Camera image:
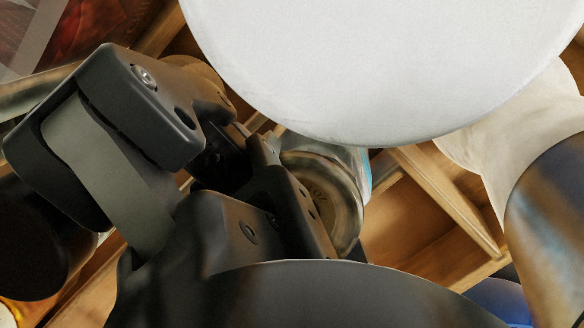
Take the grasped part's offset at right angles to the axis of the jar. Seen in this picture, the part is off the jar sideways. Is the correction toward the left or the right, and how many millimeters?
Toward the right, 2 mm

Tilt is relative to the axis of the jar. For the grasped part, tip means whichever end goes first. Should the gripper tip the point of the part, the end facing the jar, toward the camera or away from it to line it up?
Toward the camera
